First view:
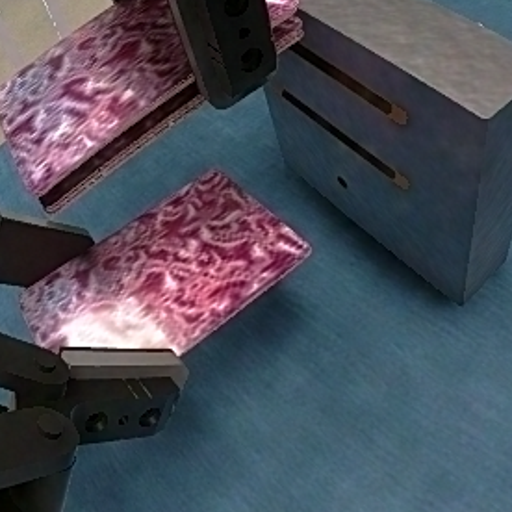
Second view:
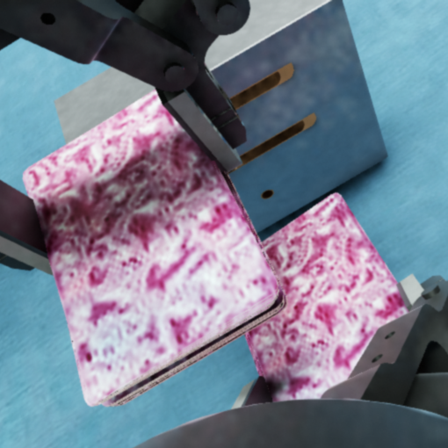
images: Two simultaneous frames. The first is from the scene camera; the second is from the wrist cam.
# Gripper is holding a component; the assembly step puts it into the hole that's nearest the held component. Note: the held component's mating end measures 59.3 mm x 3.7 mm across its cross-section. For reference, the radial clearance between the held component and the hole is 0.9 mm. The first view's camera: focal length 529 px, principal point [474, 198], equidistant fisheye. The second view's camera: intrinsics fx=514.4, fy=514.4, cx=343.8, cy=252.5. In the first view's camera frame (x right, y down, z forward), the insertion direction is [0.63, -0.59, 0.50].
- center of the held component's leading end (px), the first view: [259, 205]
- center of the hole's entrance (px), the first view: [332, 130]
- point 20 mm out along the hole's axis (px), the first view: [287, 163]
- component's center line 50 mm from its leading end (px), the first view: [136, 289]
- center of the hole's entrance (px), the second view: [241, 160]
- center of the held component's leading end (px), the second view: [279, 232]
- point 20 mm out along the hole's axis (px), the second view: [259, 194]
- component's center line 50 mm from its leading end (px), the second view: [326, 328]
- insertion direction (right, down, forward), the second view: [-0.44, -0.77, 0.46]
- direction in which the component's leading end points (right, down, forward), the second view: [-0.40, -0.69, 0.60]
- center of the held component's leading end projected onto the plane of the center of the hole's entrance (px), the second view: [249, 173]
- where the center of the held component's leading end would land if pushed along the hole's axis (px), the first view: [334, 148]
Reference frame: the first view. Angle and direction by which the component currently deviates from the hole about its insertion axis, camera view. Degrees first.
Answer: 5° counterclockwise
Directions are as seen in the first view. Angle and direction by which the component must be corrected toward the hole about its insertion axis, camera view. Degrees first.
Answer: 5° clockwise
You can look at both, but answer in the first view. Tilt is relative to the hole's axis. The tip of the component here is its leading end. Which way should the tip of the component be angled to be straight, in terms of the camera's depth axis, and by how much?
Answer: Toward the camera, 8°
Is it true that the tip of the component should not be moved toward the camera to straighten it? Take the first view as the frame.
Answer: No
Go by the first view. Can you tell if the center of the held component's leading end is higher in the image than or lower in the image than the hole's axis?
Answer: lower
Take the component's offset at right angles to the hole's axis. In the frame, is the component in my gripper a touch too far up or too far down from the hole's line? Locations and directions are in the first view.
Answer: down
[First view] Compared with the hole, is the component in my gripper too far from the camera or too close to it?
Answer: It's too far from the camera.
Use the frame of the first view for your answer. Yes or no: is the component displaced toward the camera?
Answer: No
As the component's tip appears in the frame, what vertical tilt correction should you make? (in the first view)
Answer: Tip tilted up
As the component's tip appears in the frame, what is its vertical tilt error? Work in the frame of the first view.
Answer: Tip tilted down
